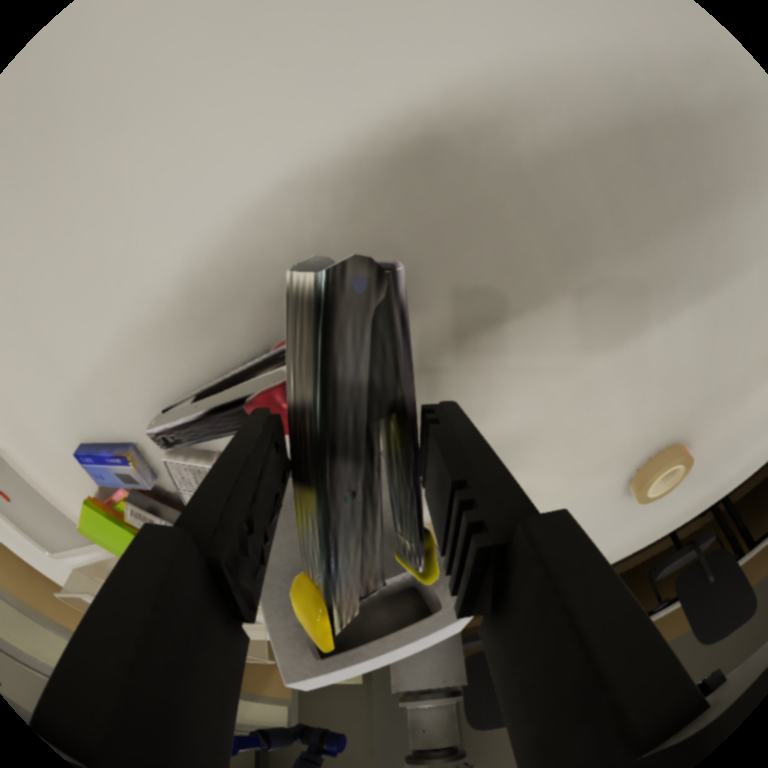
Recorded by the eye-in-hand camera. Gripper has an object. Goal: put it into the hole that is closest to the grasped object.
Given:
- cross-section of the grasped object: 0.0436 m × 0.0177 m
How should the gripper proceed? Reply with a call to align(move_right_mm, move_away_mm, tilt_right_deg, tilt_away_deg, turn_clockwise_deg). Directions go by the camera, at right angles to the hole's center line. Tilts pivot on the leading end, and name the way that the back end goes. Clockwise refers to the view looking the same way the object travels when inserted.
align(-0.3, -2.5, -1, -13, 14)
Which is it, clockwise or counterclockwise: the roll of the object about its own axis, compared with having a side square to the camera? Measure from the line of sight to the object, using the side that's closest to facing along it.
counterclockwise
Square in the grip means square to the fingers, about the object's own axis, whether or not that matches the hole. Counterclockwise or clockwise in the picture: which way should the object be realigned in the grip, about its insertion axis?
clockwise
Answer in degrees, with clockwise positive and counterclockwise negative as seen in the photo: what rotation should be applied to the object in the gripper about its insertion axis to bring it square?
+33°
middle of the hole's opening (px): (370, 613)
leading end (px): (369, 598)
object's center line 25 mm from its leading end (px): (364, 549)
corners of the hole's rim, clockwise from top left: (296, 610), (419, 565), (445, 610), (314, 661)
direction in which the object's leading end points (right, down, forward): [0.02, 0.92, 0.39]
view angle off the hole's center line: 15°
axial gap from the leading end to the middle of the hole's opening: 9.9 mm
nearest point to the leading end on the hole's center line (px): (369, 605)
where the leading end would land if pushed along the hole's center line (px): (370, 607)
